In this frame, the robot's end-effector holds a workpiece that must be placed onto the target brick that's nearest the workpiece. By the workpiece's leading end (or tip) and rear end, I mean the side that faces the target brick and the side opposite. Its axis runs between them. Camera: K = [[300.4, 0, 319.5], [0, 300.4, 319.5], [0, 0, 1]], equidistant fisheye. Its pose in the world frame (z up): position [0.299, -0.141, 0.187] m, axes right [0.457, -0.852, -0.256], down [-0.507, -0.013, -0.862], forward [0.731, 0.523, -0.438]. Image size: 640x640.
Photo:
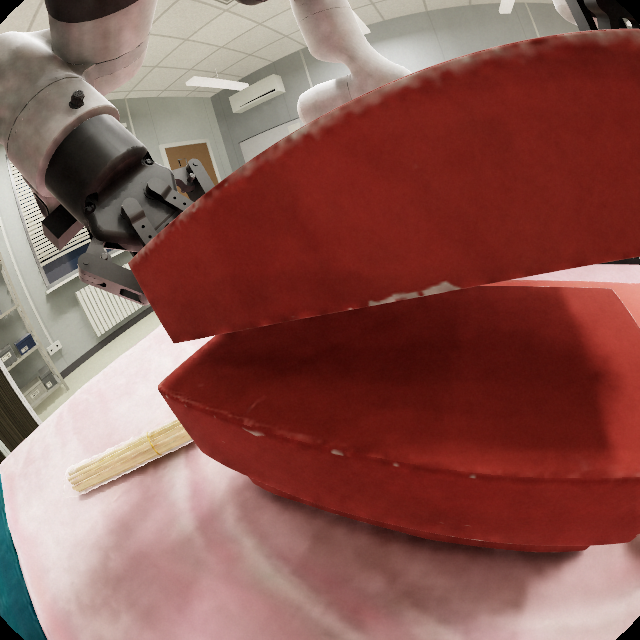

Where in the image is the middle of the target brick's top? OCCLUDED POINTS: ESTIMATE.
(397,340)
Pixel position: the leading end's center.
(397,250)
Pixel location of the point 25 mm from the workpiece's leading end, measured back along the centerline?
(377,198)
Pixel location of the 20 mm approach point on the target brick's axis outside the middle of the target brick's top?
(390,300)
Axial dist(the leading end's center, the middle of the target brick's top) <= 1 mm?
No
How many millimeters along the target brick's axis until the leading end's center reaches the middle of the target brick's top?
34.9 mm
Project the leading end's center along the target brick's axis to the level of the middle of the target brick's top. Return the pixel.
(408,317)
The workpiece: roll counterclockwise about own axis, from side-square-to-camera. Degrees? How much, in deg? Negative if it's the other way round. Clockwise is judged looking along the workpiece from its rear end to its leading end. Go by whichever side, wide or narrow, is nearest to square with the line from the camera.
-19
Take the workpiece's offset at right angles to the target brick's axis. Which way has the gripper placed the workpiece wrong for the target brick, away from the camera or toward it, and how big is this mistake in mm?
Away from the camera, 19.9 mm.
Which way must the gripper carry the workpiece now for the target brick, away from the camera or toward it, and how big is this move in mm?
Toward the camera, 19.9 mm.
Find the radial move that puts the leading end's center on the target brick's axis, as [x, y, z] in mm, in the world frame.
[-21.0, 0.2, 0.0]
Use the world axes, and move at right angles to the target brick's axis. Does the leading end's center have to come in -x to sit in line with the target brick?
Yes
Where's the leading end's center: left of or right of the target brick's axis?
Right
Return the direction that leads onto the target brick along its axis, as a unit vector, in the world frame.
[0.00, 0.00, -1.00]
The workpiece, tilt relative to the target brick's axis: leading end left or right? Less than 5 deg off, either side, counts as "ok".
Right
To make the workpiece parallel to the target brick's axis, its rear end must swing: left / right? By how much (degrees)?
10 deg right
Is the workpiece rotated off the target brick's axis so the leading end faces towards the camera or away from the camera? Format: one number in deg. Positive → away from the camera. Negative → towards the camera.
-3
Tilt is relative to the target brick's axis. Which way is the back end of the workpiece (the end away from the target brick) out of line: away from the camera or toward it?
Away from the camera
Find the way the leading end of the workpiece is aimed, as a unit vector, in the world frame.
[0.01, -0.18, -0.98]
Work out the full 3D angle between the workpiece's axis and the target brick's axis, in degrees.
10
